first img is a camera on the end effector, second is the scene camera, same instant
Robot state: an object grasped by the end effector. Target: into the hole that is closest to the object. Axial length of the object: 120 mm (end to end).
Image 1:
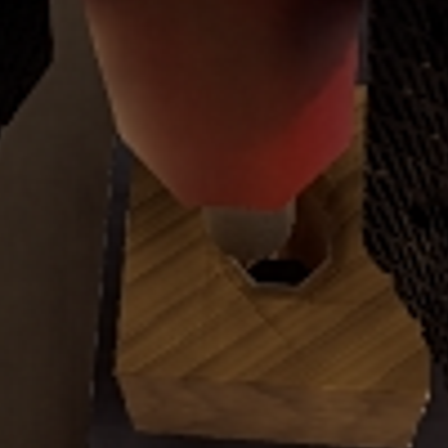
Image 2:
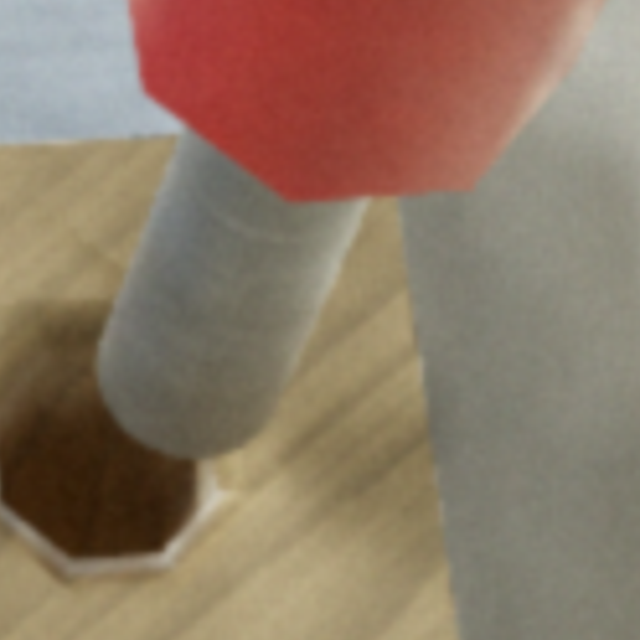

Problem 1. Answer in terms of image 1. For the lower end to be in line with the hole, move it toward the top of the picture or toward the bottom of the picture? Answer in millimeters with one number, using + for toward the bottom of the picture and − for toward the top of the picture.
-0.4

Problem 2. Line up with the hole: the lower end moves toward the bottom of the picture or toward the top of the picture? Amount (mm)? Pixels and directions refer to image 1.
0.4 mm up

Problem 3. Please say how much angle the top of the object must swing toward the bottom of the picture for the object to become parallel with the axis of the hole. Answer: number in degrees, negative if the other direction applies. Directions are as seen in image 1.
-1

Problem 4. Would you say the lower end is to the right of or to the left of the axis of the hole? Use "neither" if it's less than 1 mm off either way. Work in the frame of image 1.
Left

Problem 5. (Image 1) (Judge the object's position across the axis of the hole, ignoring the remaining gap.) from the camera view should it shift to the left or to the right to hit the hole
to the right

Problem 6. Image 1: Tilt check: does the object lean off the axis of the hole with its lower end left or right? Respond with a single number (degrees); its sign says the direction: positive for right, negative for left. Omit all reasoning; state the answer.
1

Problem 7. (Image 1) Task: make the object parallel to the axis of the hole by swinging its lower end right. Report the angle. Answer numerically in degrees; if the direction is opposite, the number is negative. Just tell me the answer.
-1
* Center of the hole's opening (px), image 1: (279, 228)
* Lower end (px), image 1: (249, 218)
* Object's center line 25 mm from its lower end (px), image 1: (242, 148)
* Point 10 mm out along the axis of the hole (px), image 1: (280, 202)
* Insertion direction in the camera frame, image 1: [0.04, 0.43, 0.90]
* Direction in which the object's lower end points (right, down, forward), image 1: [0.05, 0.42, 0.91]
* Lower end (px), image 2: (188, 376)
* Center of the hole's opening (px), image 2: (109, 439)
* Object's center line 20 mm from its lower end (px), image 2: (261, 200)
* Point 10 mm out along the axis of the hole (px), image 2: (139, 358)
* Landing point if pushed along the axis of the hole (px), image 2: (170, 422)
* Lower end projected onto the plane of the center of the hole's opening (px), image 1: (249, 233)
